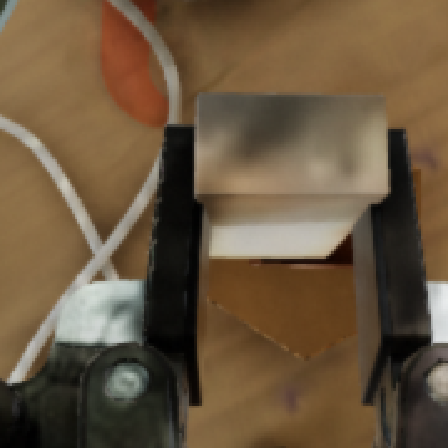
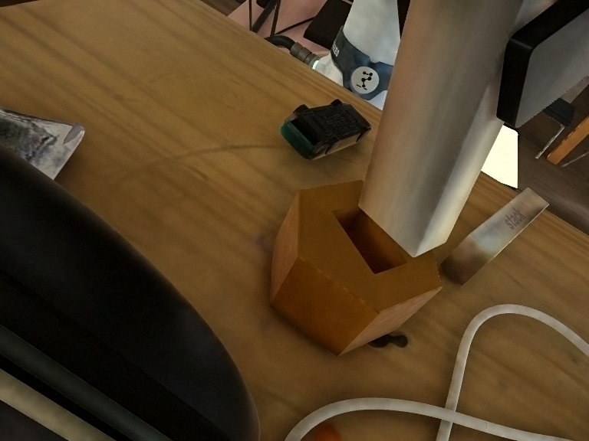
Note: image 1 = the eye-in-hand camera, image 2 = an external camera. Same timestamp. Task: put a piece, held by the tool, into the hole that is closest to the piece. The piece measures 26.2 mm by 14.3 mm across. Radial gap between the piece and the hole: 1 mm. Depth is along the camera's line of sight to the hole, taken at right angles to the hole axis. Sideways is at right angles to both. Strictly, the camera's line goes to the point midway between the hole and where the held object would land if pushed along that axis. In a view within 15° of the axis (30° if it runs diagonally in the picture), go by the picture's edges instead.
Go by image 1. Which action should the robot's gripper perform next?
Tilt the piece's tail end 12 degrees left and 9 degrees toward the bottom of the picture, pivoting on its leading end. Move the piece 7 mm right and 2 mm toward the bottom of the picture. Then guide it straight in.
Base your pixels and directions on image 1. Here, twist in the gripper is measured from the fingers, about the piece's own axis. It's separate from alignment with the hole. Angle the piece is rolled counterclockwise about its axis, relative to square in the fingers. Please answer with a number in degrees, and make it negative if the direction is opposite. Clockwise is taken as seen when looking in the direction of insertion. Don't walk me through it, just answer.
1
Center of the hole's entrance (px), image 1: [307, 233]
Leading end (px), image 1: [267, 225]
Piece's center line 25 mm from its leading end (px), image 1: [273, 206]
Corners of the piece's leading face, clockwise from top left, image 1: [208, 193], [326, 194], [327, 258], [207, 257]
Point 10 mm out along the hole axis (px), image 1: [303, 234]
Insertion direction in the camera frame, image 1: [0.22, 0.19, 0.96]
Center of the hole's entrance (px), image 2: [369, 236]
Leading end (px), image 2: [400, 223]
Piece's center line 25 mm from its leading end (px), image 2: [424, 157]
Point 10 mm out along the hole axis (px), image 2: [382, 218]
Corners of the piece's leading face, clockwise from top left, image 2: [356, 206], [389, 194], [446, 242], [412, 259]
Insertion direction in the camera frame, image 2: [-0.32, 0.63, 0.71]
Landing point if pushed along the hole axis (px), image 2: [376, 253]
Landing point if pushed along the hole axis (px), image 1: [278, 225]
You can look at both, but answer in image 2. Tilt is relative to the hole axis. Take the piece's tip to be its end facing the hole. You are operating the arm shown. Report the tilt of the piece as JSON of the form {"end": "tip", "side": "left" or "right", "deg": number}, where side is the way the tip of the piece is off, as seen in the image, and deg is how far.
{"end": "tip", "side": "right", "deg": 14}
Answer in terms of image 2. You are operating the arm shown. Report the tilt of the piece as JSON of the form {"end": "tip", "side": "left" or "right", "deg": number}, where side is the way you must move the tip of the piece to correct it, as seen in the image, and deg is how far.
{"end": "tip", "side": "left", "deg": 14}
